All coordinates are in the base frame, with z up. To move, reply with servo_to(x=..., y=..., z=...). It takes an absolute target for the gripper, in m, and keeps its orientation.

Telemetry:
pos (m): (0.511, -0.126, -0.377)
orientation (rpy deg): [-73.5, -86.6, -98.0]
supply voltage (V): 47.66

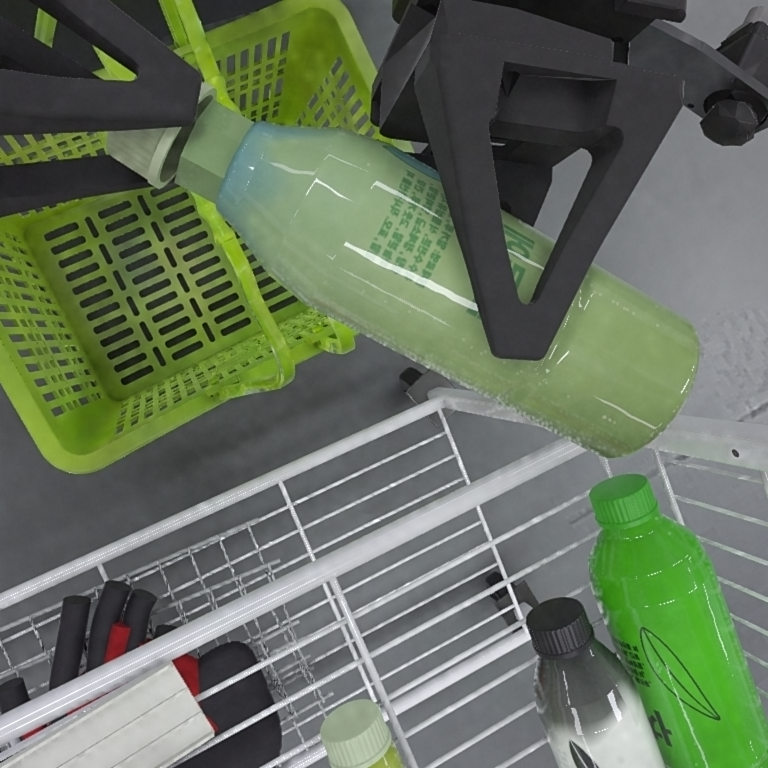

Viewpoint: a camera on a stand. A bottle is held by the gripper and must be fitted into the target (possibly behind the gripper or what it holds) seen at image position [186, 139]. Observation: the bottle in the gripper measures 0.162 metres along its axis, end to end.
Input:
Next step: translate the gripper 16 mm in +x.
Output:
servo_to(x=0.527, y=-0.126, z=-0.377)
